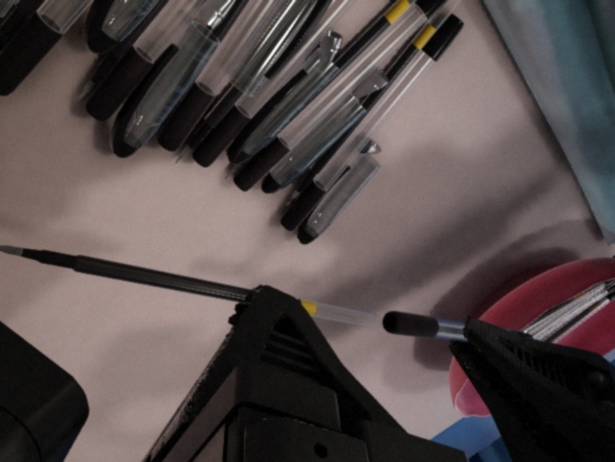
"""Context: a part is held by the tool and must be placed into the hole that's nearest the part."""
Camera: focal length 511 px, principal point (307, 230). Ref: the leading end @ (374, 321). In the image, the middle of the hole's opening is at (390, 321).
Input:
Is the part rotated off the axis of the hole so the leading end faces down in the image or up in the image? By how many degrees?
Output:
down, 1°
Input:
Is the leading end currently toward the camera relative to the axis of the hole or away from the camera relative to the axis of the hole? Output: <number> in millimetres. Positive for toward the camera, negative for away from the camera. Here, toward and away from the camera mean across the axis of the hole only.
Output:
-0.3
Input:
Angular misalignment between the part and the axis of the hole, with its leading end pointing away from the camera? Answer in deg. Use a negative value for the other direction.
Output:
-5
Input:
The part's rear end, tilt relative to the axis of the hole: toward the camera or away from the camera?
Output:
away
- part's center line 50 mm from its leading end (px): (268, 300)
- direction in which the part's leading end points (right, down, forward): [0.81, 0.24, 0.54]
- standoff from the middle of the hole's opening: 8.7 mm
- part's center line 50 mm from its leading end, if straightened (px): (274, 304)
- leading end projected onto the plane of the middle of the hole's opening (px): (389, 323)
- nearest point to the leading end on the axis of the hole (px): (375, 319)
